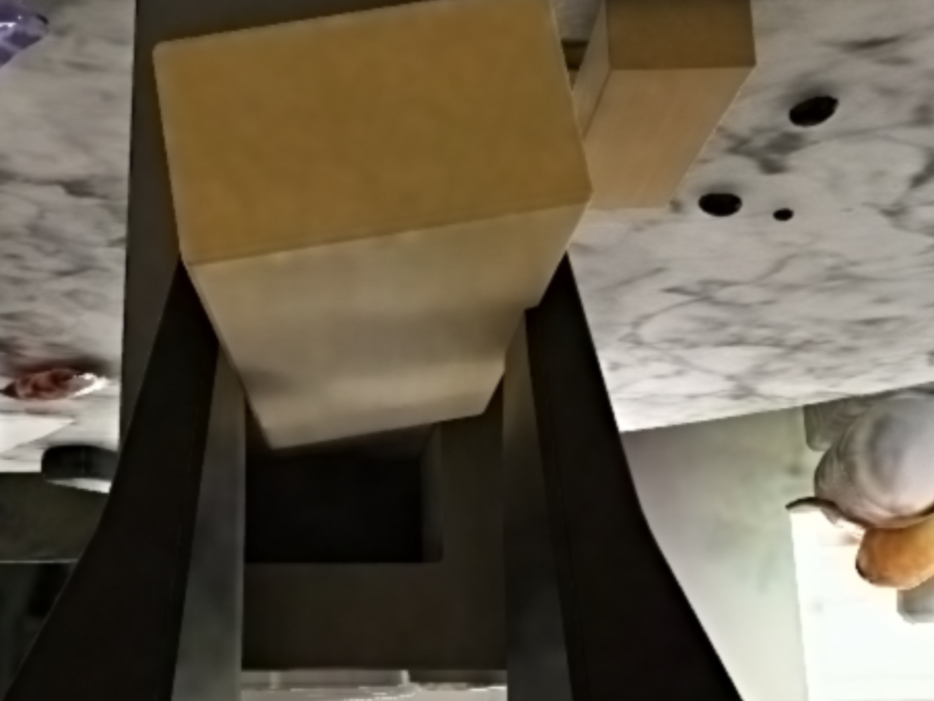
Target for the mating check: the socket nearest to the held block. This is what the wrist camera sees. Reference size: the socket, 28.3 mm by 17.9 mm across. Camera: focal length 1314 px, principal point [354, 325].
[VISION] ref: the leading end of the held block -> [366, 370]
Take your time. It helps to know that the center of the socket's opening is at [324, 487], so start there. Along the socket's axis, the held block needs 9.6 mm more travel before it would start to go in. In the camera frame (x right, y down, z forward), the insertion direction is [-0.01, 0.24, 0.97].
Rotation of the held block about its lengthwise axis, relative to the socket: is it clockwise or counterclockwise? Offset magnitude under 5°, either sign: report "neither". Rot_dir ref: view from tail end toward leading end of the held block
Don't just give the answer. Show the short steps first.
Across its leading end, its midline runs from [259, 388] to [473, 353]
Matched to the socket, that would run from [257, 371] to [474, 370]
So it's rolled about 9° counterclockwise
So: Counterclockwise
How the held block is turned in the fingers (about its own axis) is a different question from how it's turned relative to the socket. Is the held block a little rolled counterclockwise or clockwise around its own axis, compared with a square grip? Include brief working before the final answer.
Across its leading end, its midline runs from [259, 388] to [473, 353]
Square in the fingers, that would run from [257, 370] to [474, 371]
So it's rolled about 10° counterclockwise
So: Counterclockwise
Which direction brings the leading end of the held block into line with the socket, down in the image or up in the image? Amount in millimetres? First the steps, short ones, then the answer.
Leading end at [366, 370], socket at [324, 487]
Gap along the axis ≈ 9.6 mm
Pushed straight in, it lands at [364, 387]
Its miss has a component of 101.0 px up in the image
Scale that way ≈ 8.16 px/mm
Offset = 101.0 / 8.16 = 12.4 mm
So: 12.4 mm down
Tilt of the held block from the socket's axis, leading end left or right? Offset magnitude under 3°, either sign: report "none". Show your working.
Leading end at [366, 370]
50 mm back along its center line: [368, 239]
If it were straight, that would be at [380, 238]
The difference has a component of 12.5 px left
At about 12.72 px/mm, that's 12.5 / 12.72 = 1.0 mm
Its tail end leans asin(1.0 / 50) = 1° that way, so its leading end points right
So: none
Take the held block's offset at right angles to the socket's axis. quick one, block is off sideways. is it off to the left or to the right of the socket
to the right
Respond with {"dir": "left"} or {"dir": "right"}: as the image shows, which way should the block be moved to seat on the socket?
{"dir": "left"}
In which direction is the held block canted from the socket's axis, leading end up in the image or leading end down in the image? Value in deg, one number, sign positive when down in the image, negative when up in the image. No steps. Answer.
0
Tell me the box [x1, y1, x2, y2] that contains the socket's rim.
[204, 414, 443, 563]
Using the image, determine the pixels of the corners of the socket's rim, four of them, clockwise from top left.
[208, 414], [440, 414], [443, 562], [204, 563]
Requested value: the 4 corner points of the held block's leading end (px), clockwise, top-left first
[249, 327], [461, 292], [485, 414], [268, 450]
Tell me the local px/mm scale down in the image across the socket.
8.3
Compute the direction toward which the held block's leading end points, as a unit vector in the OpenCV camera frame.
[0.01, 0.24, 0.97]
